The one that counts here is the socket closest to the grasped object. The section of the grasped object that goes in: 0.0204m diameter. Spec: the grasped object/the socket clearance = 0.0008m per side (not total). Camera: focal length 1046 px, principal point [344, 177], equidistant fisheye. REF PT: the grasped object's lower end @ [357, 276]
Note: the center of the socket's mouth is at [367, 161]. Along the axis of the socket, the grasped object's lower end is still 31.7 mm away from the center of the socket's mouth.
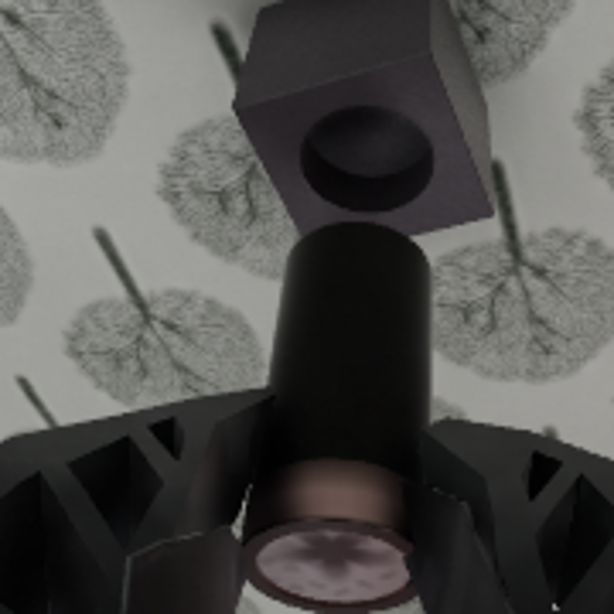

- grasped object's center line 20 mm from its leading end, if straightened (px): [347, 388]
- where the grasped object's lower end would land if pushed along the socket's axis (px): [370, 139]
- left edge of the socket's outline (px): [299, 155]
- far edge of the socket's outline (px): [362, 212]
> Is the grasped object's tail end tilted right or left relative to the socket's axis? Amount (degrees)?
1° right
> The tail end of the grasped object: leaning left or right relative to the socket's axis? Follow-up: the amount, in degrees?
1° right
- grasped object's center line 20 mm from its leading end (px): [349, 389]
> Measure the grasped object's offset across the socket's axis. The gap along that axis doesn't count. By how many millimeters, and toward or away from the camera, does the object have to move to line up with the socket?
4.6 mm away from the camera.
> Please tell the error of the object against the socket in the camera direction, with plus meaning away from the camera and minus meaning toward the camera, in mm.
-4.6 mm
